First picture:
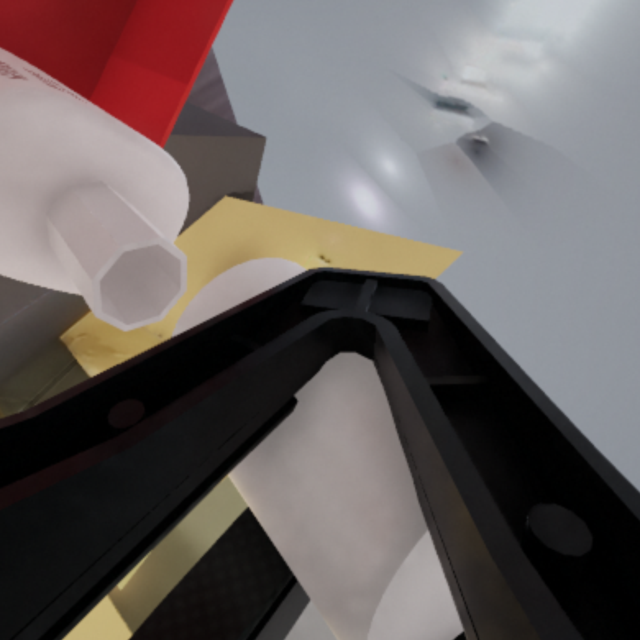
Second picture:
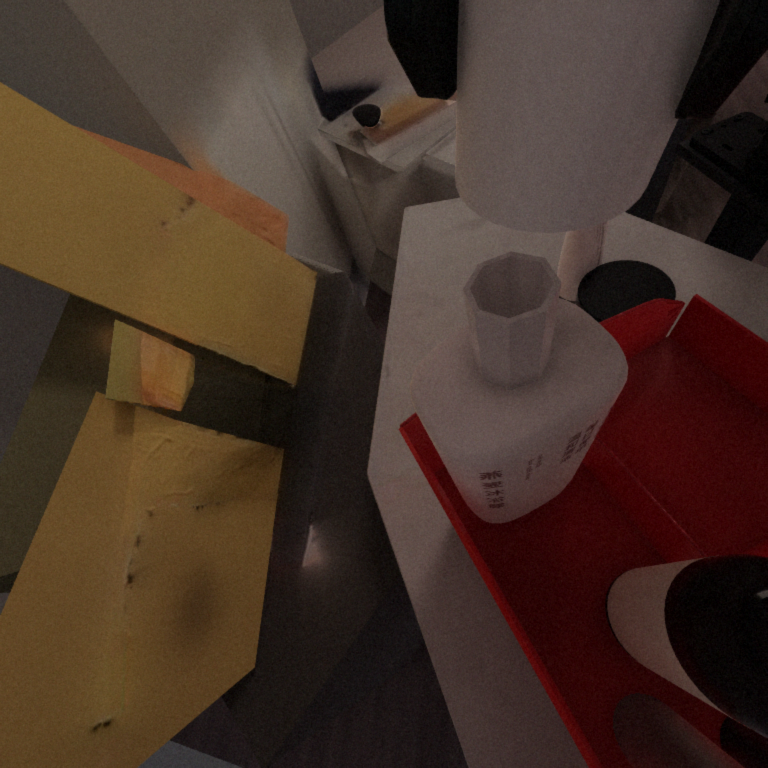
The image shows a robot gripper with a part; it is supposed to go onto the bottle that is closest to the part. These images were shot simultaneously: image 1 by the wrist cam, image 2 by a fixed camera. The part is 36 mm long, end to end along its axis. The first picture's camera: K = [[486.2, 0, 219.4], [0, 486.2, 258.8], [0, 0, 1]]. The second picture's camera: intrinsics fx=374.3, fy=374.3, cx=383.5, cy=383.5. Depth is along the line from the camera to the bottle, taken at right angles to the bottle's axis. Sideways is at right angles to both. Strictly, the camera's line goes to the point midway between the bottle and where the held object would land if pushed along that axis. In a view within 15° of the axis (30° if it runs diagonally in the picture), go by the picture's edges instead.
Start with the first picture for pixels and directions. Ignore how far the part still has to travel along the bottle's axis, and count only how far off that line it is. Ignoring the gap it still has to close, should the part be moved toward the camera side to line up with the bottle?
No
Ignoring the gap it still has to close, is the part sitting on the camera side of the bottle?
Yes
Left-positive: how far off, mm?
-6.9 mm
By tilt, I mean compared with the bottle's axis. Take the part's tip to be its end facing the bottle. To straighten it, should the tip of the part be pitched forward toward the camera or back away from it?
The tip should be pitched forward toward the camera.
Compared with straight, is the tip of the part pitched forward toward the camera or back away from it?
The tip is pitched back away from the camera.
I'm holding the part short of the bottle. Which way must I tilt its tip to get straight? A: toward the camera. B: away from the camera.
A
